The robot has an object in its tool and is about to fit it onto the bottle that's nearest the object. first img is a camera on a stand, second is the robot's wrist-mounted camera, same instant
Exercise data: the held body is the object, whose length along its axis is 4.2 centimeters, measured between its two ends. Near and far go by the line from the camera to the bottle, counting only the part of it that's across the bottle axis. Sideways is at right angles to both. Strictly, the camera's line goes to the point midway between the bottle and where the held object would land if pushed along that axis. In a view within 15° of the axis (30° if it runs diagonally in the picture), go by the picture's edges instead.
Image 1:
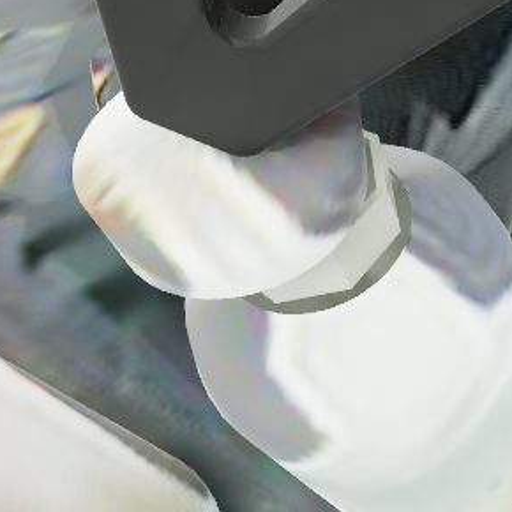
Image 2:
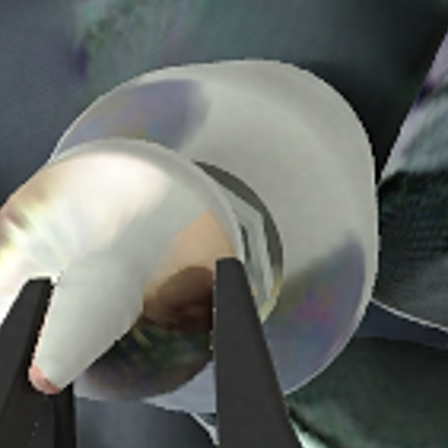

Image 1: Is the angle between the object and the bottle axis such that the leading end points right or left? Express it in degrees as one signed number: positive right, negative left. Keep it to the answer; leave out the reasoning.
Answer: -7

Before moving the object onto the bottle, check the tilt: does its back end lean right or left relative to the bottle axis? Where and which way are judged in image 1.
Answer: Right

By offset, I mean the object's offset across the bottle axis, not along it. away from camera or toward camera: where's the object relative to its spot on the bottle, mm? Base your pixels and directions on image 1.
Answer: toward camera, 2.5 mm

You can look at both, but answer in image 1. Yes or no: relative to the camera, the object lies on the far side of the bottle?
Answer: No

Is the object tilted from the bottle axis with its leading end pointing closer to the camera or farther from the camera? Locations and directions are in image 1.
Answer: Farther

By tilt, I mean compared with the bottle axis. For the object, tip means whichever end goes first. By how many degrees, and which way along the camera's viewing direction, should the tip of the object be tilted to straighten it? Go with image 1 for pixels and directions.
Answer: 5° toward the camera
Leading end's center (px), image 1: (240, 189)
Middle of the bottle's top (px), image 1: (290, 182)
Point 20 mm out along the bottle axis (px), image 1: (238, 80)
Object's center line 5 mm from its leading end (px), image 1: (231, 165)
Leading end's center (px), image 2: (126, 252)
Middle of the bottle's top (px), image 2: (171, 274)
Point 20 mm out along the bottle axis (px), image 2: (145, 306)
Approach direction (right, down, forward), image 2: [0.17, -0.06, 0.98]
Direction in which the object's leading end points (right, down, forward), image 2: [0.17, -0.21, 0.96]
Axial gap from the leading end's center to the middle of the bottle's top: 0.0058 m
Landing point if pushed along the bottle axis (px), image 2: (134, 245)
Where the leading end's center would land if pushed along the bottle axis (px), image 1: (256, 214)
